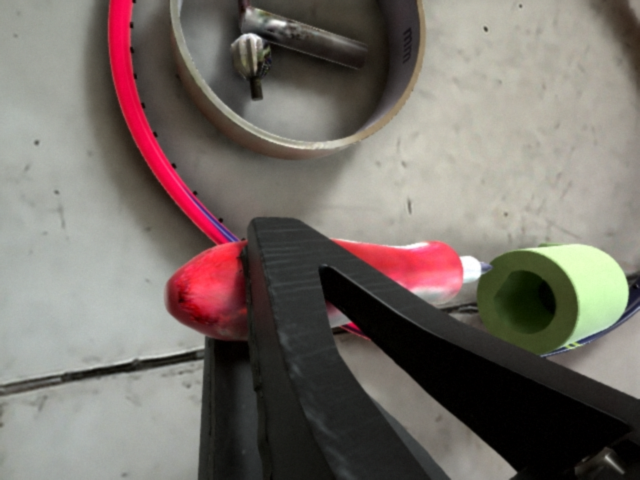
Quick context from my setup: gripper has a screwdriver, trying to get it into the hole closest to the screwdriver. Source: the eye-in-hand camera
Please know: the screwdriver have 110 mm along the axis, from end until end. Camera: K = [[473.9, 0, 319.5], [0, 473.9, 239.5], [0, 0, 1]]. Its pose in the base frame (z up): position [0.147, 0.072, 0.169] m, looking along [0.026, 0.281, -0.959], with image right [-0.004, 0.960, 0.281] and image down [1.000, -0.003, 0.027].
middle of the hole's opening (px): (523, 302)
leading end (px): (494, 266)
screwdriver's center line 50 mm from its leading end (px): (394, 276)
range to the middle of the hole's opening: 17.4 cm
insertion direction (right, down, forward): [0.76, -0.03, 0.65]
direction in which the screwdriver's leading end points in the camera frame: [0.76, -0.01, 0.65]
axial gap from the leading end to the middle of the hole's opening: 10 mm
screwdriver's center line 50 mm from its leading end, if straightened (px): (394, 280)
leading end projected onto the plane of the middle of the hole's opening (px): (509, 264)
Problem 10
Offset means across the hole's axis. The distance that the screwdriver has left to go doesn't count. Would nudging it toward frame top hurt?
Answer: Yes
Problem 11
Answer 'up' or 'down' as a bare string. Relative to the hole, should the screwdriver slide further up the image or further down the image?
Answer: down
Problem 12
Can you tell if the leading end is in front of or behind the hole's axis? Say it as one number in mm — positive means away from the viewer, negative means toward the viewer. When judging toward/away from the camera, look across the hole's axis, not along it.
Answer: 1
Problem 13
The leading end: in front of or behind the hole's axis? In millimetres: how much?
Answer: behind, 1 mm
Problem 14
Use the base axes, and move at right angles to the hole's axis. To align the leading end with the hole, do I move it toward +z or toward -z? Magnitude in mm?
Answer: +z, 4 mm
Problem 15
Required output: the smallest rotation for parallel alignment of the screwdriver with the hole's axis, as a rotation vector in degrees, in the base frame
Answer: [0, 1, 1]
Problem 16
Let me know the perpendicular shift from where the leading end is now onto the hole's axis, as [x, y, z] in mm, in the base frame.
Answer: [12.2, 2.1, 4.2]
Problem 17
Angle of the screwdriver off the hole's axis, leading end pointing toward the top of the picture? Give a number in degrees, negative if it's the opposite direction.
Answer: -1
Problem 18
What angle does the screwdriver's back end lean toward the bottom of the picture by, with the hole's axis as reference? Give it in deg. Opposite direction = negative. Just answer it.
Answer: -1
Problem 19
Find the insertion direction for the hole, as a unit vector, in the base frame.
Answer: [-0.02, 0.91, -0.41]
